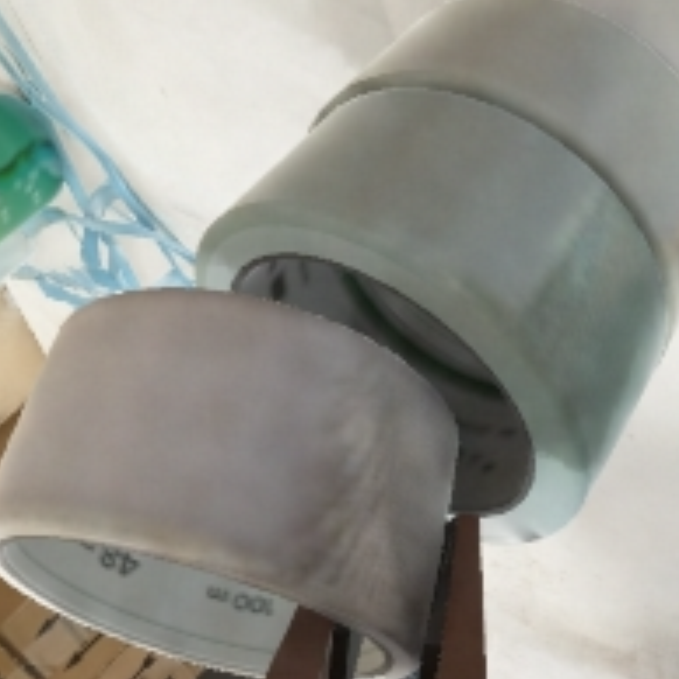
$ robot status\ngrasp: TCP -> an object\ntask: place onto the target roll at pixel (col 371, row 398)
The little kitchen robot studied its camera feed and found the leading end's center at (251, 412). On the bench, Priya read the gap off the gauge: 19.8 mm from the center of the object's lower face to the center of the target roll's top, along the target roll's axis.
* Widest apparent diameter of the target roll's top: 466 px
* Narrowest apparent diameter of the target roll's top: 228 px
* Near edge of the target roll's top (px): (471, 295)
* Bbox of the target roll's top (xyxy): [190, 208, 586, 548]
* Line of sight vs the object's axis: 63°
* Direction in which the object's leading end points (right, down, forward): [0.24, -0.75, 0.62]
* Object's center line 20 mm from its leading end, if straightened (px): (191, 478)
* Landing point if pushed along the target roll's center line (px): (305, 351)
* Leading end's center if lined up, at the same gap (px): (319, 462)

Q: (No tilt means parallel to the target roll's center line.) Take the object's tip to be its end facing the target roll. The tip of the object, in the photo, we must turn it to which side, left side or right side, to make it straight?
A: right

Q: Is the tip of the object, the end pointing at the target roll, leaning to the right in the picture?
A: No

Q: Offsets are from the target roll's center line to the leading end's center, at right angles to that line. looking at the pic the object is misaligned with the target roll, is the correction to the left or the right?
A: to the right
